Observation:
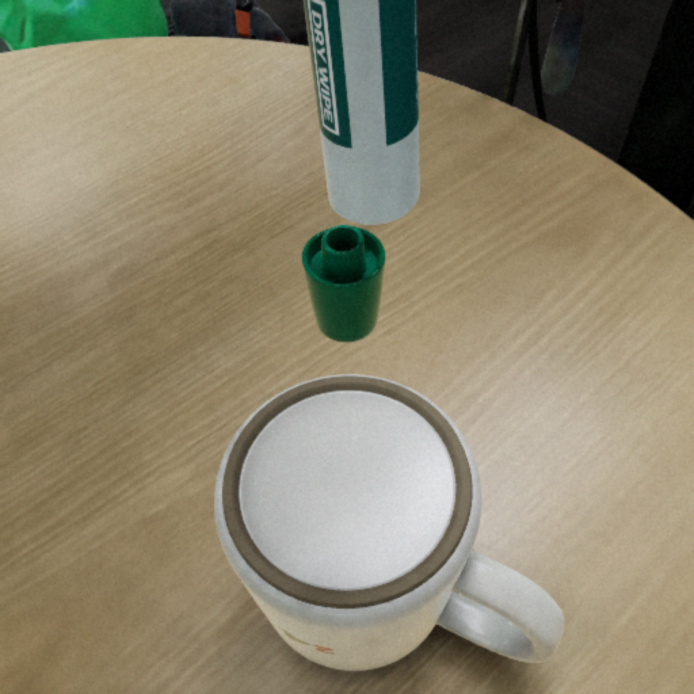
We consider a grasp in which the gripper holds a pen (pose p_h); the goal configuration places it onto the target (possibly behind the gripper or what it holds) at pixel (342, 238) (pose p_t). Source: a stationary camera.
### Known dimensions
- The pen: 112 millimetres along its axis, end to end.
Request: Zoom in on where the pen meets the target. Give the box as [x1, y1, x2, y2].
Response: [230, 50, 520, 340]
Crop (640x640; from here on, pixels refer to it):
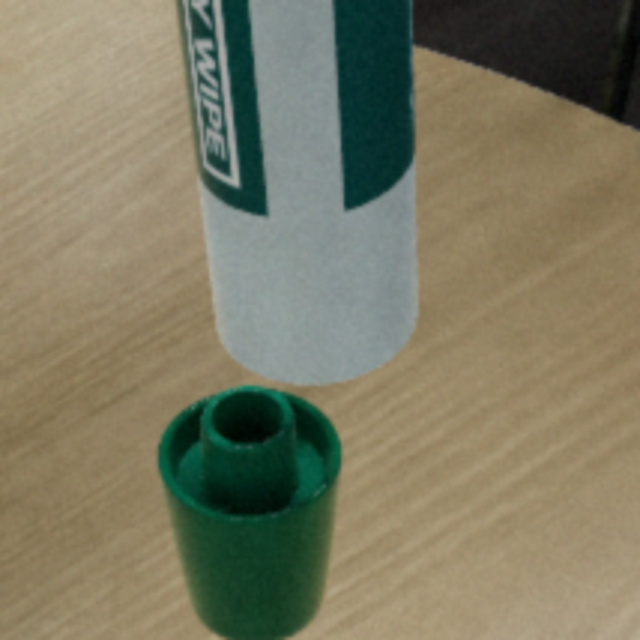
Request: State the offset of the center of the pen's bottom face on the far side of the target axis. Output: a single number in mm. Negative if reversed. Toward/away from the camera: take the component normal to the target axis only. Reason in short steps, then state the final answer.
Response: Lower end at (316, 319), target at (247, 416)
Gap along the axis ≈ 14.4 mm
Pushed straight on, it lands at (317, 429)
Its miss has a component of 15.9 px nearer to the camera
Scale that way ≈ 7.38 px/mm
Offset = 15.9 / 7.38 = 2.2 mm
So: -2.2
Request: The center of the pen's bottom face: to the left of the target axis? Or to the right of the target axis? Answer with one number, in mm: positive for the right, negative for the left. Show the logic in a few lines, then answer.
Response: Lower end at (316, 319), target at (247, 416)
Gap along the axis ≈ 14.4 mm
Pushed straight on, it lands at (317, 429)
Its miss has a component of 69.6 px to the right
Scale that way ≈ 10.14 px/mm
Offset = 69.6 / 10.14 = 6.9 mm
So: 6.9
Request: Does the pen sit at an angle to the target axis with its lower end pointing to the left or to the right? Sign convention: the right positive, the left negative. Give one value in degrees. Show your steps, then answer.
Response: Lower end at (316, 319)
20 mm back along its center line: (302, 126)
If it were straight, that would be at (315, 130)
The difference has a component of 13.0 px to the left
At about 12.46 px/mm, that's 13.0 / 12.46 = 1.0 mm
Its top leans asin(1.0 / 20) = 3° that way, so its lower end points to the right
So: 3
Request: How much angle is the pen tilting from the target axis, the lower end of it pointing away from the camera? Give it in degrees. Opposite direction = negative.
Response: -2
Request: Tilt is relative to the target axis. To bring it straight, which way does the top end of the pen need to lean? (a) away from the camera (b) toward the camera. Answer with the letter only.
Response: b
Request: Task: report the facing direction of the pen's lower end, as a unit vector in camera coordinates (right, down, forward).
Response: [0.09, 0.60, 0.79]
